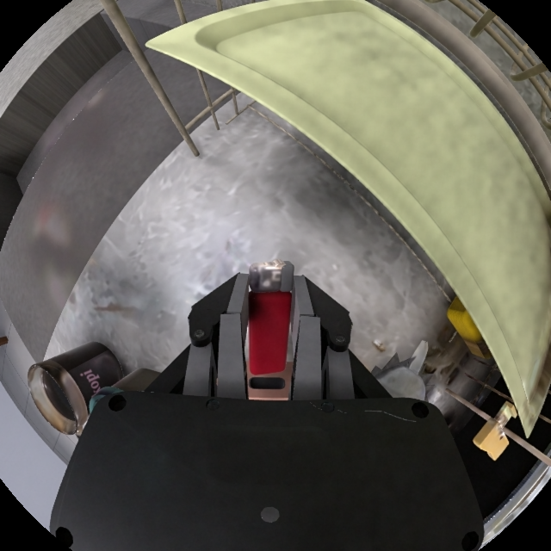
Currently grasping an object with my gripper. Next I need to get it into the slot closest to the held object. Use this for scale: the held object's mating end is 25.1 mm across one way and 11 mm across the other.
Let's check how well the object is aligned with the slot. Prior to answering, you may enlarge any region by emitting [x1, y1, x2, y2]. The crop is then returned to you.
[140, 210, 350, 420]
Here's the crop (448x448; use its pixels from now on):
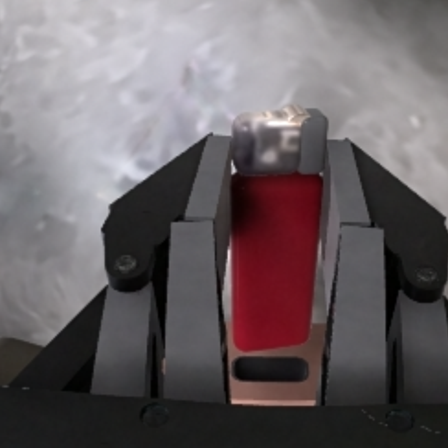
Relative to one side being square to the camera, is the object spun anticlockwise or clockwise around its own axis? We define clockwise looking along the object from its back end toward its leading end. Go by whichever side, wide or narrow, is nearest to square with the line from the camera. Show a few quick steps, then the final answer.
Across its leading end, its midline runs from [235, 346] to [305, 338]
Square to the camera, that would run from [235, 340] to [306, 343]
So it's rolled about 14° anticlockwise
=> Anticlockwise
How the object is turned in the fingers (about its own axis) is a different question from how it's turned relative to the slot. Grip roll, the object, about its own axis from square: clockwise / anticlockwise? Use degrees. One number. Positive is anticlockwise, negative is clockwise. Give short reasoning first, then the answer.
Across its leading end, its midline runs from [235, 346] to [305, 338]
Square in the fingers, that would run from [235, 340] to [306, 343]
So it's rolled about 13° anticlockwise
=> 13
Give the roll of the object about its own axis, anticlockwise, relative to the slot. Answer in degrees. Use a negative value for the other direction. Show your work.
Across its leading end, its midline runs from [235, 346] to [305, 338]
Matched to the slot, that would run from [235, 341] to [306, 343]
So it's rolled about 12° anticlockwise
=> 12
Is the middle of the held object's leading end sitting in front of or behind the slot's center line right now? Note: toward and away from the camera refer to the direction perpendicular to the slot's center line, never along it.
In front
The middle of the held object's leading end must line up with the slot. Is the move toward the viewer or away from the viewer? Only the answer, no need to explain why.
Away
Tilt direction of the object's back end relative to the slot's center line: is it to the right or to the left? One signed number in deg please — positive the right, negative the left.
1
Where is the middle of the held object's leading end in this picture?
[270, 342]
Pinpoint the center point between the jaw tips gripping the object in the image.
[277, 184]
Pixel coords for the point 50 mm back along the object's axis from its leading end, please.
[276, 211]
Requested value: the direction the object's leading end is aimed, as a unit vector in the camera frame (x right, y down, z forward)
[-0.05, 0.93, 0.37]
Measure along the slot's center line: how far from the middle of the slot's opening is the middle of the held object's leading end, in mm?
20.7 mm
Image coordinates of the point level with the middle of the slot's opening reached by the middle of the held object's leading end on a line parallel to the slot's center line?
[269, 382]
